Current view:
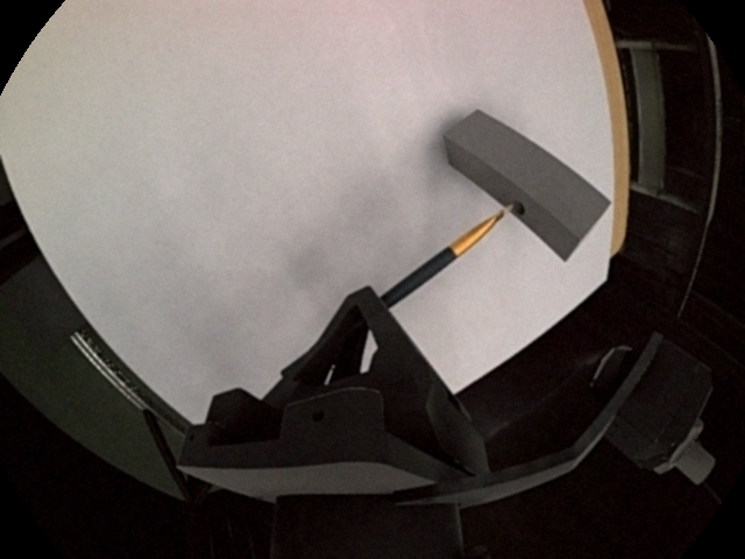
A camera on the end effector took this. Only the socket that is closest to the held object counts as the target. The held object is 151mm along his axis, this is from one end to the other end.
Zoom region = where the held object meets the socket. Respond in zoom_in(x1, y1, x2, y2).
zoom_in(430, 150, 550, 270)
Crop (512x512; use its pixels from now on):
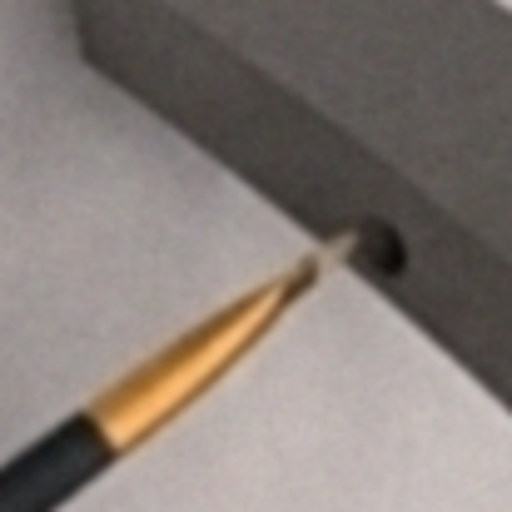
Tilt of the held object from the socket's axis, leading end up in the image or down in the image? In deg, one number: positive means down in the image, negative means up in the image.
+4
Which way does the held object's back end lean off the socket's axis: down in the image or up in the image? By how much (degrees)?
up, 4°
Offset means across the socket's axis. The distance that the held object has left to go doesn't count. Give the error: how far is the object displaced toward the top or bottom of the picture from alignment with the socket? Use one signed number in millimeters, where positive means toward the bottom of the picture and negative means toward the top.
-3 mm
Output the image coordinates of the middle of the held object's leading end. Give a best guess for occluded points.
(356, 235)
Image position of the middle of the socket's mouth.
(381, 246)
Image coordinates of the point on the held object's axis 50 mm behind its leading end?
(46, 474)
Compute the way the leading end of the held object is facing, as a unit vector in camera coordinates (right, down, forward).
[0.80, -0.59, -0.06]
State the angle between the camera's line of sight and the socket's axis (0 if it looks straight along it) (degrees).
61°
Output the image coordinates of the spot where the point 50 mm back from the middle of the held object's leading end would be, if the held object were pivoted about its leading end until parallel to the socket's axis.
(65, 498)
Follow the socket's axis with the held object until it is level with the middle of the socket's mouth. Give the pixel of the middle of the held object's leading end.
(364, 227)
